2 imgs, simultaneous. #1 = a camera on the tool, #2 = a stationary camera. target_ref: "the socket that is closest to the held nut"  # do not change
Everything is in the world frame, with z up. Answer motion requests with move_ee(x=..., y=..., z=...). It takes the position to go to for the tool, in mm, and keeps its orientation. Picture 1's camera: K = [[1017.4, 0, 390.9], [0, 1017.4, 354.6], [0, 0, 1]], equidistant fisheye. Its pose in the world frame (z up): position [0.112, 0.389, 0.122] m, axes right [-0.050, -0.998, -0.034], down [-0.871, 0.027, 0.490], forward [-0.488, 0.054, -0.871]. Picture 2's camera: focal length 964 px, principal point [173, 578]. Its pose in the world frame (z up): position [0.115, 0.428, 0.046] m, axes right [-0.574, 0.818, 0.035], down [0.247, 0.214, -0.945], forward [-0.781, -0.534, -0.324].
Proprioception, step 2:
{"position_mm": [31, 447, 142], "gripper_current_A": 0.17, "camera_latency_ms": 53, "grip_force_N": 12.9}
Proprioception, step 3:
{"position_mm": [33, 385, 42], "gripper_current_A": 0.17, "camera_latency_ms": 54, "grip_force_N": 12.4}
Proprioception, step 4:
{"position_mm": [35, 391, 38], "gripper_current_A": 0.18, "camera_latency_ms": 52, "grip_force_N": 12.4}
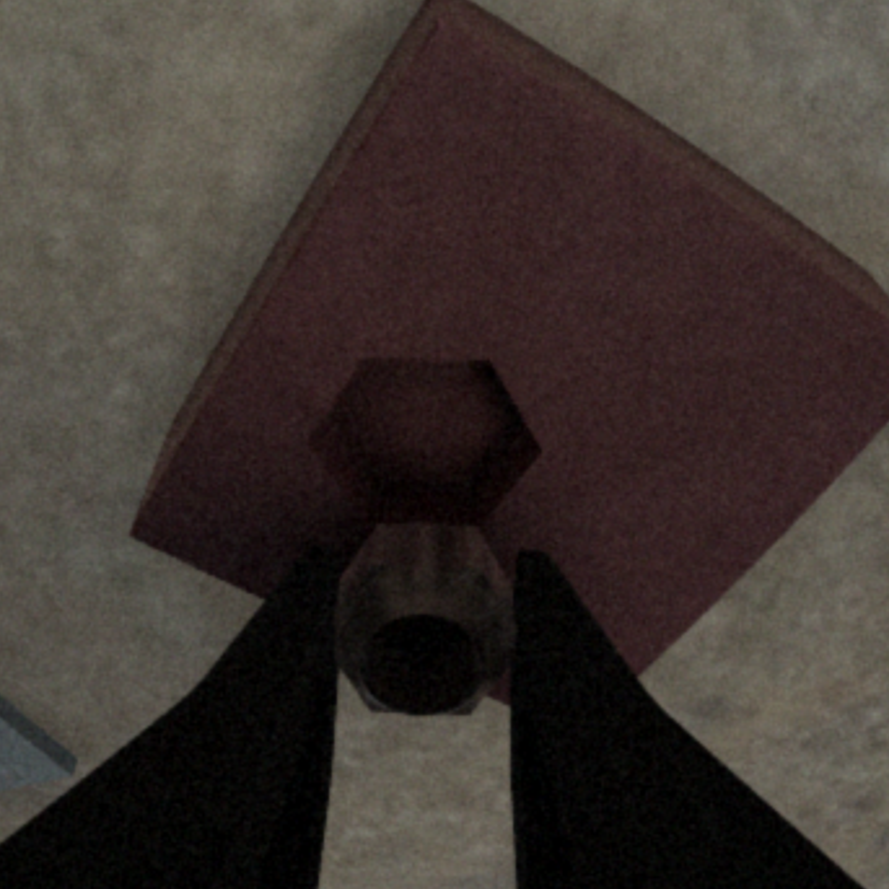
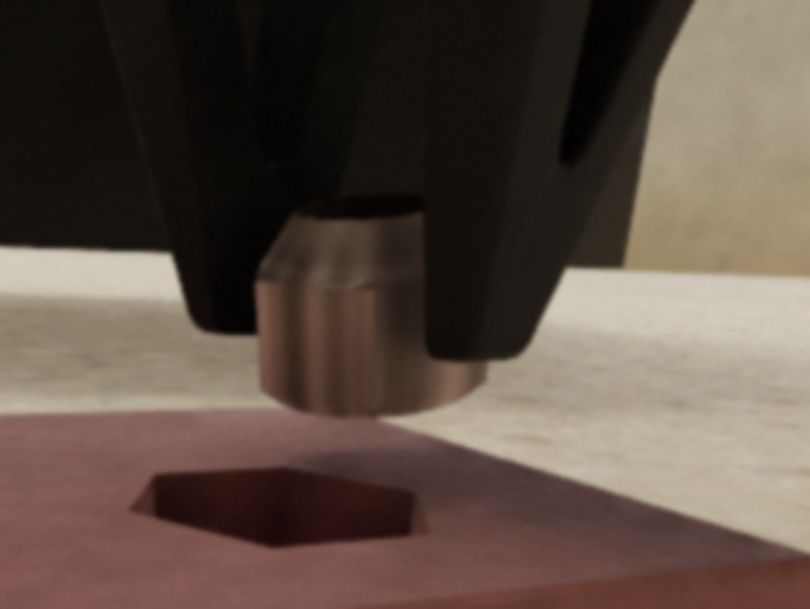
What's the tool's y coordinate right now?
391 mm
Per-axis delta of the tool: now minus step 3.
[2, 6, -4]
